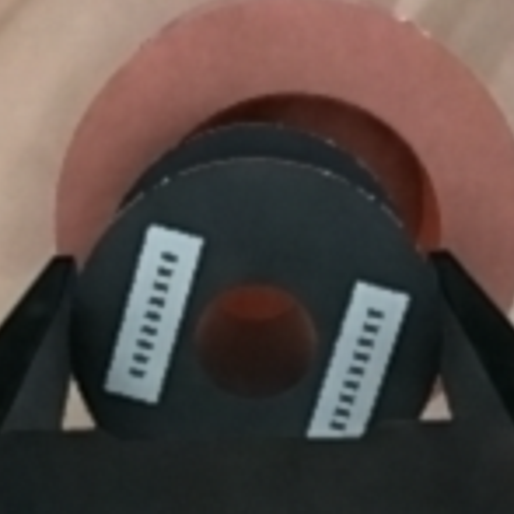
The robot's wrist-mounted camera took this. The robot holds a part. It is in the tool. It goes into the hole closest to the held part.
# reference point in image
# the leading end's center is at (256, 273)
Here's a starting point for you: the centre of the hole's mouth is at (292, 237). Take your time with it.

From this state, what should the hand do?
Swing the part's tail end 4 degrees away from the camera, pivoting on its leading end. Shift the part 9 mm right and 4 mm towards the camera. Then slide it straight in.
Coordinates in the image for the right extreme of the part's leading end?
(409, 268)
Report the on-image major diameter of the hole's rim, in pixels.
297
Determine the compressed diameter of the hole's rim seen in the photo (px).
276
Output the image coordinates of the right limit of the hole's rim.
(441, 233)
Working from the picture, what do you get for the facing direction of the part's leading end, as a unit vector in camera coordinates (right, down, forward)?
[0.01, -0.19, 0.98]
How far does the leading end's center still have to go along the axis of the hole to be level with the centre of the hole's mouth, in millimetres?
11 mm
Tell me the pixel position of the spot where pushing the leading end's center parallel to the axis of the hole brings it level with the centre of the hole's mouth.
(257, 254)
